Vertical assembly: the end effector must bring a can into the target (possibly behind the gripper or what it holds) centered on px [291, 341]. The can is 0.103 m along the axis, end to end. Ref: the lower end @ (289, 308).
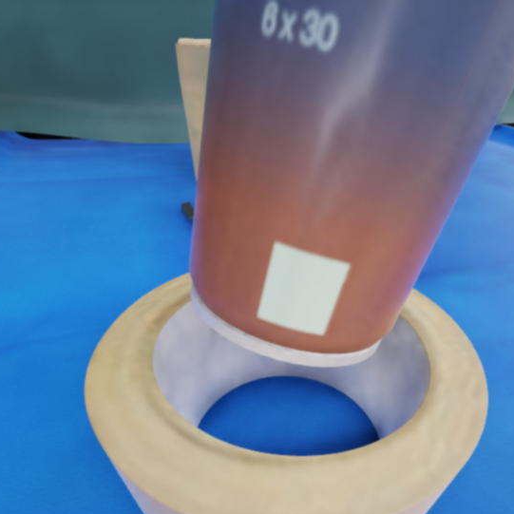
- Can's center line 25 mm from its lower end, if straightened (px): (292, 209)
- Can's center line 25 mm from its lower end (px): (318, 209)
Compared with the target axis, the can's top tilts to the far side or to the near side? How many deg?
9° to the far side
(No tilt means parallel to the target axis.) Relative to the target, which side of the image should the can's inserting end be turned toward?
Right
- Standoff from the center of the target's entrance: 11.5 mm
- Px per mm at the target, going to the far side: 2.2
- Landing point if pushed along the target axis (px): (287, 341)
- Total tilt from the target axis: 16°
